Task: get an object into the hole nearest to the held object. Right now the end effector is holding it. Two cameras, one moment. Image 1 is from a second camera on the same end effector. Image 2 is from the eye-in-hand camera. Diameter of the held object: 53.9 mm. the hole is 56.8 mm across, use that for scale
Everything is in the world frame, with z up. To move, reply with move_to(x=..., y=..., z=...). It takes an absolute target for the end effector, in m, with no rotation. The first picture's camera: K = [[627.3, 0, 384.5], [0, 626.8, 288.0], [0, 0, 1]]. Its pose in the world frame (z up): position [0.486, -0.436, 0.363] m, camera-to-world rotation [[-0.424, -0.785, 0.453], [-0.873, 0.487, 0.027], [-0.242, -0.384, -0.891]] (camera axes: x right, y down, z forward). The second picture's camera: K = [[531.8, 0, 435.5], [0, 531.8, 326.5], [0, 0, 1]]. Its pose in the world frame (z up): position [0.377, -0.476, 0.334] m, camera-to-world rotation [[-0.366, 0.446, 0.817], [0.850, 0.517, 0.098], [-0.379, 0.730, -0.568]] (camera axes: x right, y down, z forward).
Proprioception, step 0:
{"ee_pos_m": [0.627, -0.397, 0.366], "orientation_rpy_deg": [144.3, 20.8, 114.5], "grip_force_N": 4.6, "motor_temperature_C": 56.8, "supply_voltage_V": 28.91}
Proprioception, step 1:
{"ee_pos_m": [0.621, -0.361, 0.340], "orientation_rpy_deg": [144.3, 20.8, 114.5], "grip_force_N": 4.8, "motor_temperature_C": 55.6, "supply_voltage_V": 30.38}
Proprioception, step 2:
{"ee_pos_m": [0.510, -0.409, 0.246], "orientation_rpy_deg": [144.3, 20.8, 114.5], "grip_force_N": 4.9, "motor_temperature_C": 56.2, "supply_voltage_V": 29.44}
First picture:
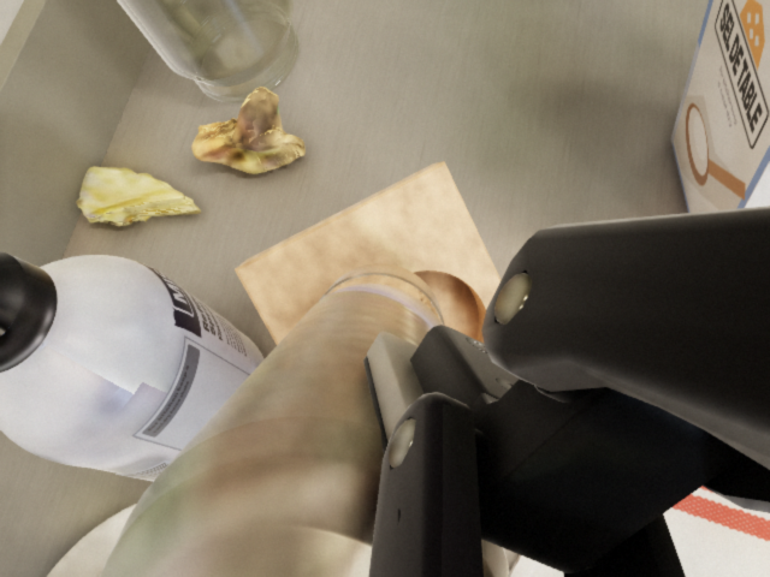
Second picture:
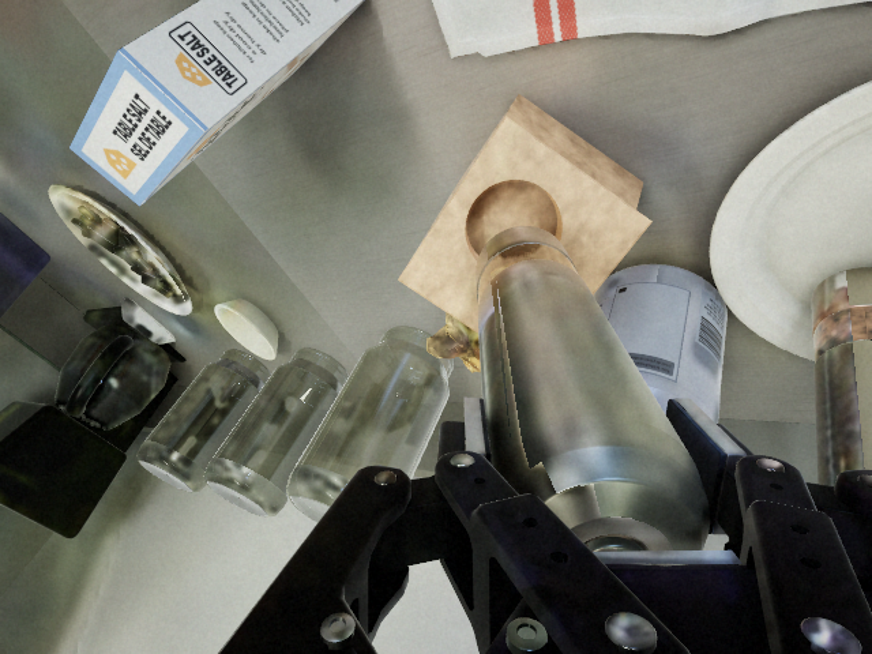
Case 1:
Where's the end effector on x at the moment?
0.510

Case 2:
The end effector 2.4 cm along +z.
move_to(x=0.510, y=-0.409, z=0.270)

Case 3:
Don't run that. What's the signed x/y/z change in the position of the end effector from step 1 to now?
[-0.111, -0.048, -0.094]

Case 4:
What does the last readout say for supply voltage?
29.44 V
